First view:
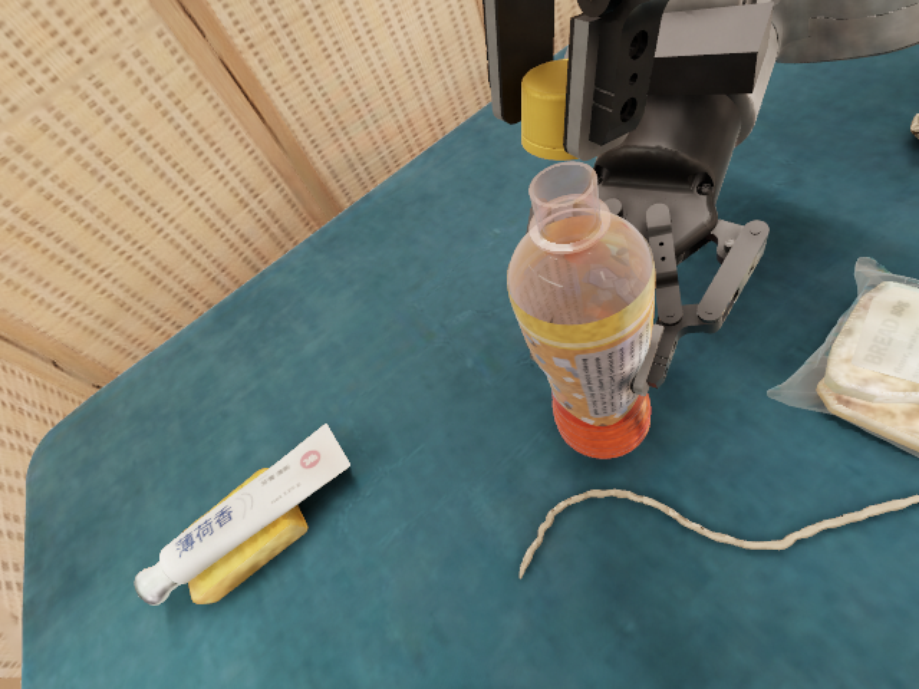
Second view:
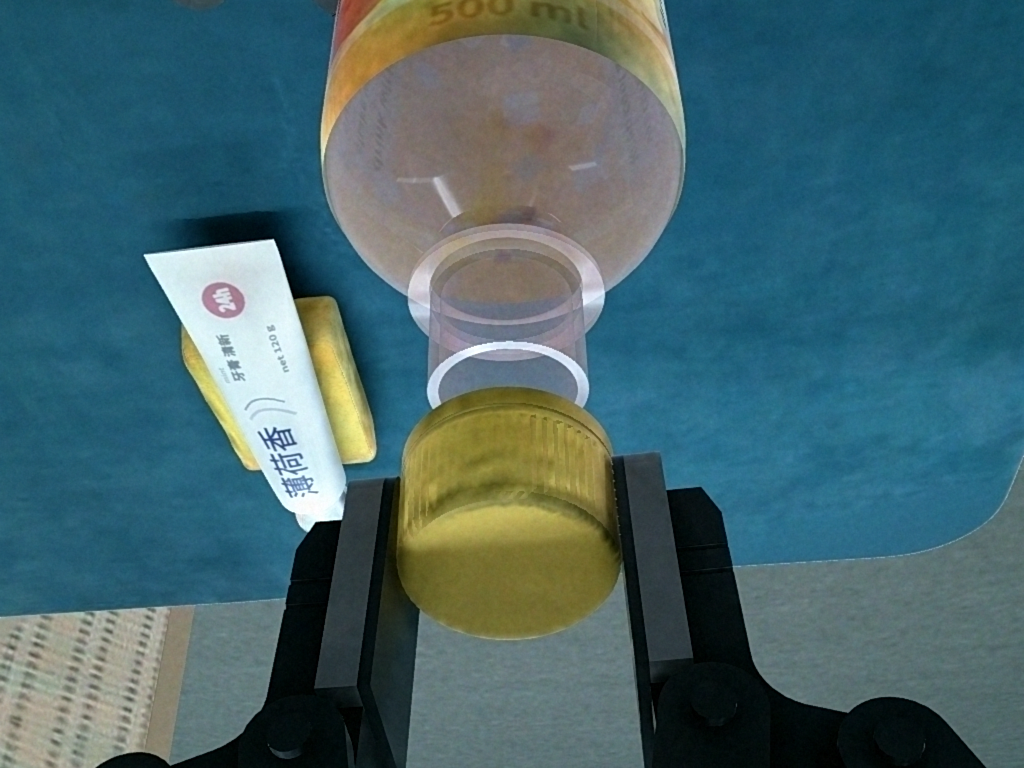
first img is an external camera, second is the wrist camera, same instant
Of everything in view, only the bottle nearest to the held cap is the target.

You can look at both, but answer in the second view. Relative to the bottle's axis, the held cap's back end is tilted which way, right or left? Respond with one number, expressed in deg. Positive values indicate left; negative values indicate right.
0
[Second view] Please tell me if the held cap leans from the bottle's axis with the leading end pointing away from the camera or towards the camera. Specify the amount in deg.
away, 13°
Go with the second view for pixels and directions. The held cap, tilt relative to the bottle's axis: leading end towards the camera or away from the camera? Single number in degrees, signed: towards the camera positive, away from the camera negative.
-13
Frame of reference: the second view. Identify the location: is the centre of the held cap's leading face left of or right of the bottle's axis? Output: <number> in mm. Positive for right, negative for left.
0
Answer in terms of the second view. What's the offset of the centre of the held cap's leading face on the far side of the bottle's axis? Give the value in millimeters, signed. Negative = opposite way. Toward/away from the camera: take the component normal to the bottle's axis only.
-5
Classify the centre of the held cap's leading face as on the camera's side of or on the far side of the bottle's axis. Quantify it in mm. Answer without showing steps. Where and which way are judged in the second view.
camera's side, 5 mm
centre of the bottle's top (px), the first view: [562, 183]
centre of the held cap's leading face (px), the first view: [565, 137]
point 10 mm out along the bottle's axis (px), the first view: [558, 160]
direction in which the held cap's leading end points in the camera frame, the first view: [0.12, 0.64, 0.76]
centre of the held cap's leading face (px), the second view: [508, 467]
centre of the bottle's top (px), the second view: [508, 393]
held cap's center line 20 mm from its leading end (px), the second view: [509, 573]
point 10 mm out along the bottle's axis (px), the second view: [508, 446]
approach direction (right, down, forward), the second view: [-0.01, -0.80, 0.60]
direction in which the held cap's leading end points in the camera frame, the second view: [-0.01, -0.64, 0.76]
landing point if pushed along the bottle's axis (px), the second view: [507, 375]
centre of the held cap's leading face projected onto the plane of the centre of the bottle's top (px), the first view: [571, 177]
